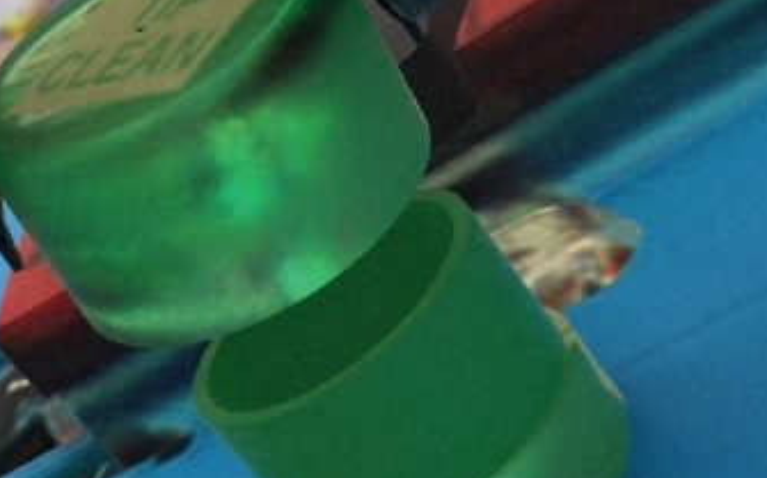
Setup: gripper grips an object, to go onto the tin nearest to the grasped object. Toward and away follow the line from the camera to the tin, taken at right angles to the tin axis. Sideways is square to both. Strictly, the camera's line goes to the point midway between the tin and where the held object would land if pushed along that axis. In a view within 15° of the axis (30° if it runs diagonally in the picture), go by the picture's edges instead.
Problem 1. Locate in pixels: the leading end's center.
(252, 212)
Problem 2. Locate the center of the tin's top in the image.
(327, 303)
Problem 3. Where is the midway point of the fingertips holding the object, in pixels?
(183, 82)
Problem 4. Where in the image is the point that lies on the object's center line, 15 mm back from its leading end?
(154, 52)
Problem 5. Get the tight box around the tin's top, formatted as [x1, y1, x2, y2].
[192, 187, 470, 425]
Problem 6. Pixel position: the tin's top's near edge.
(373, 359)
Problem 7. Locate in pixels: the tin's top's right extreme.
(460, 195)
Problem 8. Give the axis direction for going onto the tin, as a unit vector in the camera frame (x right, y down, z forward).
[0.55, 0.68, 0.48]
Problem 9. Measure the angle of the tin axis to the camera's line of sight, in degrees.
67.1 degrees
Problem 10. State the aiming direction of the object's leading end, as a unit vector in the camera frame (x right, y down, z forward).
[0.41, 0.69, 0.60]
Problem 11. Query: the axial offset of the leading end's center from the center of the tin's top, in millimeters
8.8 mm
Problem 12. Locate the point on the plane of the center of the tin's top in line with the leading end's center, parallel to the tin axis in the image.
(320, 295)
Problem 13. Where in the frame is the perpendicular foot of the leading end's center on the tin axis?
(259, 218)
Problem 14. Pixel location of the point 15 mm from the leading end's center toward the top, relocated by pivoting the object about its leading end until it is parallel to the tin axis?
(127, 58)
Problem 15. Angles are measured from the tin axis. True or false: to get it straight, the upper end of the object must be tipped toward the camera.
False
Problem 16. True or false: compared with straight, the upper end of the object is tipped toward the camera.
True
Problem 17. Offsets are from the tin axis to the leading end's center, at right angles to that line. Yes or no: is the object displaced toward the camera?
No
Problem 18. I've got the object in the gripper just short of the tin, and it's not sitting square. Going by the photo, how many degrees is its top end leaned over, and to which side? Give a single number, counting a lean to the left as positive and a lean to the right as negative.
-6.7°
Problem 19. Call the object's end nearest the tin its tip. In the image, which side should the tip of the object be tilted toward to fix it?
Right
